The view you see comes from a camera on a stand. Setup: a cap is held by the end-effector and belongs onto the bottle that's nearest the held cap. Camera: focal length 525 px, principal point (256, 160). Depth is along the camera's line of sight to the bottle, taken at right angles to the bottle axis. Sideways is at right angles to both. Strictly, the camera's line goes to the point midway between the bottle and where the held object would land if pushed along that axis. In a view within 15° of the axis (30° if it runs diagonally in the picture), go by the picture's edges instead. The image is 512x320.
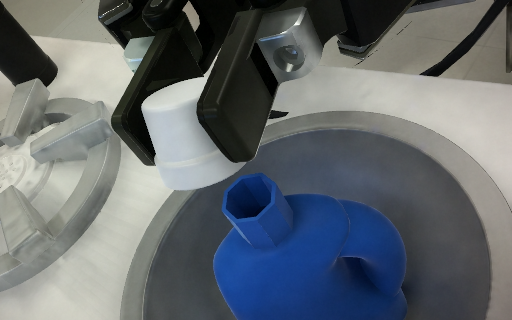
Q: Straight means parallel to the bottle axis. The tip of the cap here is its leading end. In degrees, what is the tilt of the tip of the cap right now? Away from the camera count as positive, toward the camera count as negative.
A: -21°
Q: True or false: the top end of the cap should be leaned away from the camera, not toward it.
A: False
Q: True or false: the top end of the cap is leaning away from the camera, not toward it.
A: True
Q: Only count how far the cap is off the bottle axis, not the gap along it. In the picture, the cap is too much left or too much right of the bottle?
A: Too much left
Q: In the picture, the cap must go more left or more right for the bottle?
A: More right
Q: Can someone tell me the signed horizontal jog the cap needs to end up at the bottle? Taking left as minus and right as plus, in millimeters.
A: +5 mm
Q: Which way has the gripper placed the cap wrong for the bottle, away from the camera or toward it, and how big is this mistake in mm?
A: Toward the camera, 8 mm.
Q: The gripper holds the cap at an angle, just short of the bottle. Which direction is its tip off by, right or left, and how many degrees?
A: Left, 14 degrees
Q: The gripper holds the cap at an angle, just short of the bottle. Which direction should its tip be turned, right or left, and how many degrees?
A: Right, 14 degrees
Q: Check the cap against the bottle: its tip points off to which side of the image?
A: Left
